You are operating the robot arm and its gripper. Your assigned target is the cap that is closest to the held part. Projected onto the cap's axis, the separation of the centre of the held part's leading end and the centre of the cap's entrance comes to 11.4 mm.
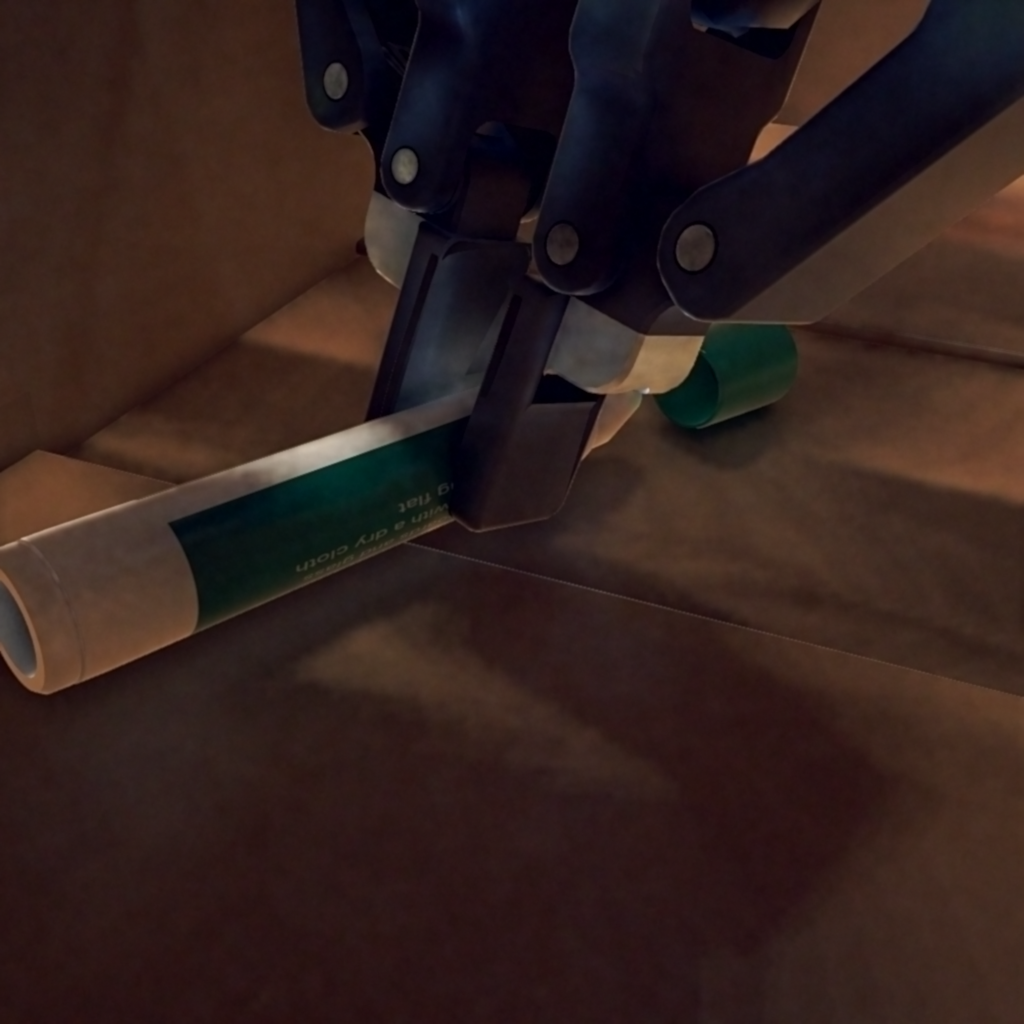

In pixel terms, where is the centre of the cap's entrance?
(684, 386)
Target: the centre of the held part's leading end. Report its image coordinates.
(624, 390)
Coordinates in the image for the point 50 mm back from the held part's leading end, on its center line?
(407, 473)
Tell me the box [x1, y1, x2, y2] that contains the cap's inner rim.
[652, 345, 718, 425]
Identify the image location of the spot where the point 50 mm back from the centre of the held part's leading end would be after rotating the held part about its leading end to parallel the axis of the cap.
(408, 478)
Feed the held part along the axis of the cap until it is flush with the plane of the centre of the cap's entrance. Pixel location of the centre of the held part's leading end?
(663, 374)
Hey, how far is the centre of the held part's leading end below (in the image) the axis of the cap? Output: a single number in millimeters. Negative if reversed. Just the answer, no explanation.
-3.5
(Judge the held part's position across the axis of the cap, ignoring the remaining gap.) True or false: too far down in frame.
False
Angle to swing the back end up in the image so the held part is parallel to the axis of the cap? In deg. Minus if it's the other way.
-1
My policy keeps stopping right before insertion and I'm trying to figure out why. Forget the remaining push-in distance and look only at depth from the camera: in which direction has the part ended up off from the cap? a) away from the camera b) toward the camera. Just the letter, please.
a
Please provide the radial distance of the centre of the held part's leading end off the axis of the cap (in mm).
4.9 mm
